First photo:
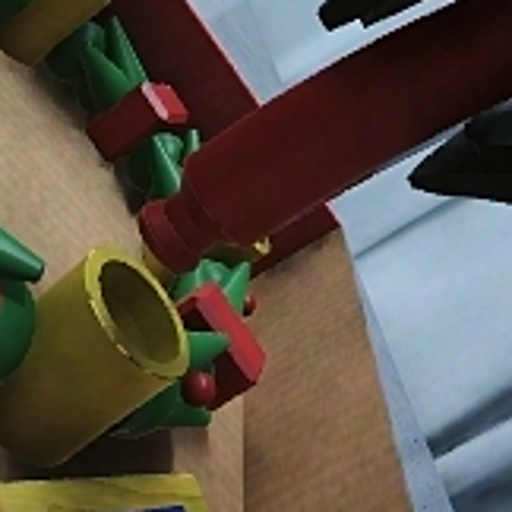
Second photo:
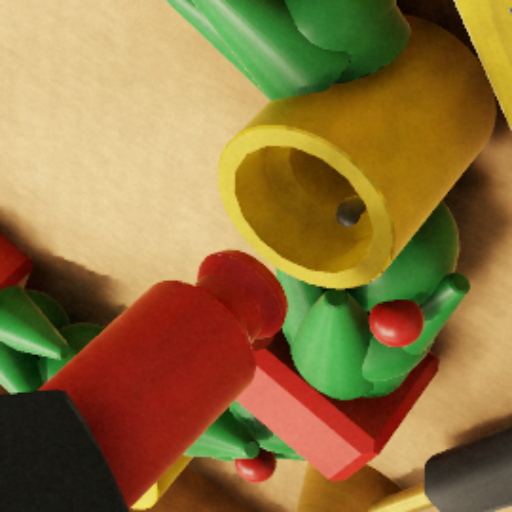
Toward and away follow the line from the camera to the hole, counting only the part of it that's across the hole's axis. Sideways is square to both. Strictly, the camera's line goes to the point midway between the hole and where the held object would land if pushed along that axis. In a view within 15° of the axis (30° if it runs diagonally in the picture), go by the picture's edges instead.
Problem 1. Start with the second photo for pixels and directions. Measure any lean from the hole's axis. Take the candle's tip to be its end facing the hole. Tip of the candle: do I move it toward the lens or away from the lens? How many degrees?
Away from the lens, 1.7°
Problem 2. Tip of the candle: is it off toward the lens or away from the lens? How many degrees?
Toward the lens, 1.7°
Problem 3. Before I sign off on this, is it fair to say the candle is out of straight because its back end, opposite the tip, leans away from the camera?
Yes
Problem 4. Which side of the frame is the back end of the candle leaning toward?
Left
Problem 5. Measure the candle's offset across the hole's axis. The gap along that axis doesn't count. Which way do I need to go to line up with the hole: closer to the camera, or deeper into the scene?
Closer to the camera.
